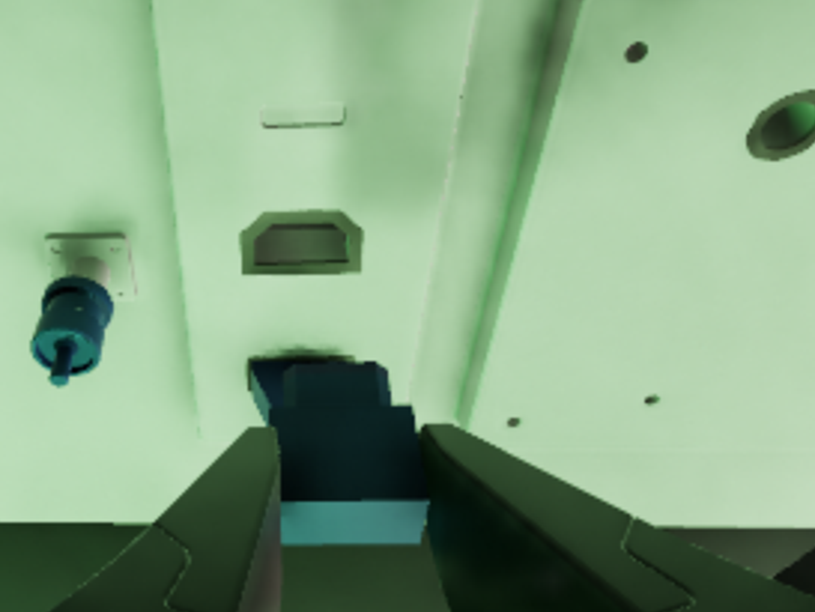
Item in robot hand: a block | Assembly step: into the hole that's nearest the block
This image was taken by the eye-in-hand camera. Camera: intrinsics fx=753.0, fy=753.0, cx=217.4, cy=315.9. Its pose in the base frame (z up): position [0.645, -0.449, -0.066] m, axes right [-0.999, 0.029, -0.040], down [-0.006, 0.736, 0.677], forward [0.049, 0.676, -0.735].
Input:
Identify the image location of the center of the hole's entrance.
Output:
(301, 244)

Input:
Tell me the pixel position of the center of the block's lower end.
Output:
(334, 377)

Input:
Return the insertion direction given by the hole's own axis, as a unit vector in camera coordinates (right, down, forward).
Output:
[0.04, -0.68, 0.74]

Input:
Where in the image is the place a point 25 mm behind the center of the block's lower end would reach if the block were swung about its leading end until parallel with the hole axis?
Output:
(348, 510)

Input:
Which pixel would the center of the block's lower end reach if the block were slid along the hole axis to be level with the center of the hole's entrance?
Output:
(322, 252)

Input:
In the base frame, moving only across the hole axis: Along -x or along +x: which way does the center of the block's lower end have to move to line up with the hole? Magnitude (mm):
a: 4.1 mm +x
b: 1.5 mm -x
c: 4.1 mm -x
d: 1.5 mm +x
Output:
a

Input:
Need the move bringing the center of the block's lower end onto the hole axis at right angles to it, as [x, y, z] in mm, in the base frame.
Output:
[4.1, -2.1, 0.0]

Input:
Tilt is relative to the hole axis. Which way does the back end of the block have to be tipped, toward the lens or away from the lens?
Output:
Toward the lens

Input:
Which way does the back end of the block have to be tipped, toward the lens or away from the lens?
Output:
Toward the lens

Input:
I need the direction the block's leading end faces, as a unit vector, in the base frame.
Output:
[0.00, -0.06, -1.00]

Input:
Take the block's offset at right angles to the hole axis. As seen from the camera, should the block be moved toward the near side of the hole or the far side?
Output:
near
